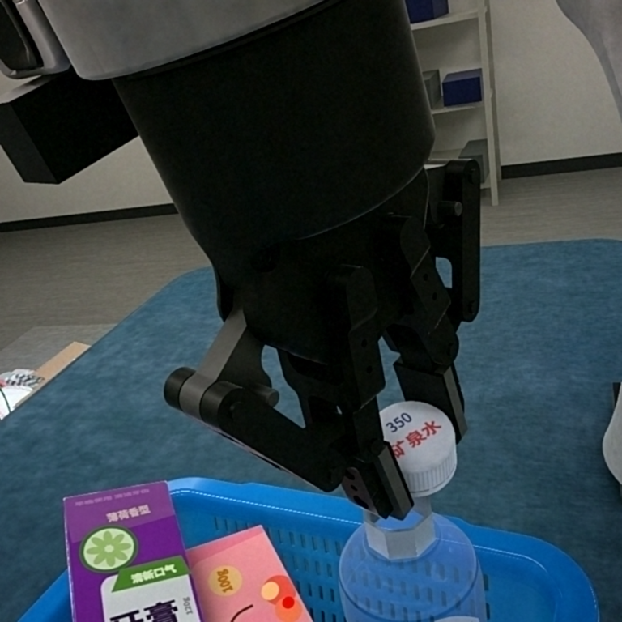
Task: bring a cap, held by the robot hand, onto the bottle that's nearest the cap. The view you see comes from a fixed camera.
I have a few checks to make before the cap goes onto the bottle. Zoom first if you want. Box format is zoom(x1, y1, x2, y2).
zoom(360, 400, 520, 560)
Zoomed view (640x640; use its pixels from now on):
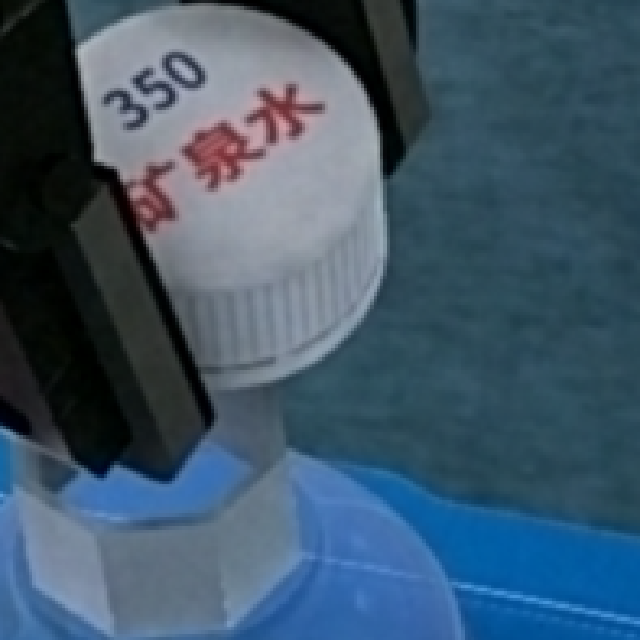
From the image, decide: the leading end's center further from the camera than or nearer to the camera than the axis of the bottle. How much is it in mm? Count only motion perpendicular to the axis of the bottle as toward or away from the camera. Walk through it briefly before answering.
Leading end at (211, 239), bottle at (145, 427)
Gap along the axis ≈ 11.4 mm
Pushed straight on, it lands at (225, 331)
Its miss has a component of 84.0 px further from the camera
Scale that way ≈ 7.24 px/mm
Offset = 84.0 / 7.24 = 11.6 mm
Answer: 11.6 mm further
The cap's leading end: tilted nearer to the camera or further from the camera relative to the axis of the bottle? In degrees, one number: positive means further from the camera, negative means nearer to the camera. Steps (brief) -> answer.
If it were straight, the cap would be seen about 51° from end-on
It's seen about 35° from end-on
Its top leans 51 - 35 = 16° nearer to the camera, so its leading end points further from the camera
Answer: +16
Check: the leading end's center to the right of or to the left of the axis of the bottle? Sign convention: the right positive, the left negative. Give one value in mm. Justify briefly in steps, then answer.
Leading end at (211, 239), bottle at (145, 427)
Gap along the axis ≈ 11.4 mm
Pushed straight on, it lands at (225, 331)
Its miss has a component of 94.9 px to the right
Scale that way ≈ 10.38 px/mm
Offset = 94.9 / 10.38 = 9.1 mm
Answer: +9.1
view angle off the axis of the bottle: 47 degrees
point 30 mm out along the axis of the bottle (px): (100, 174)
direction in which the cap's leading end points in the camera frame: [0.17, 0.74, 0.65]
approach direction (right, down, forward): [0.19, 0.89, 0.42]
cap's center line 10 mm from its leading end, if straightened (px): (198, 157)
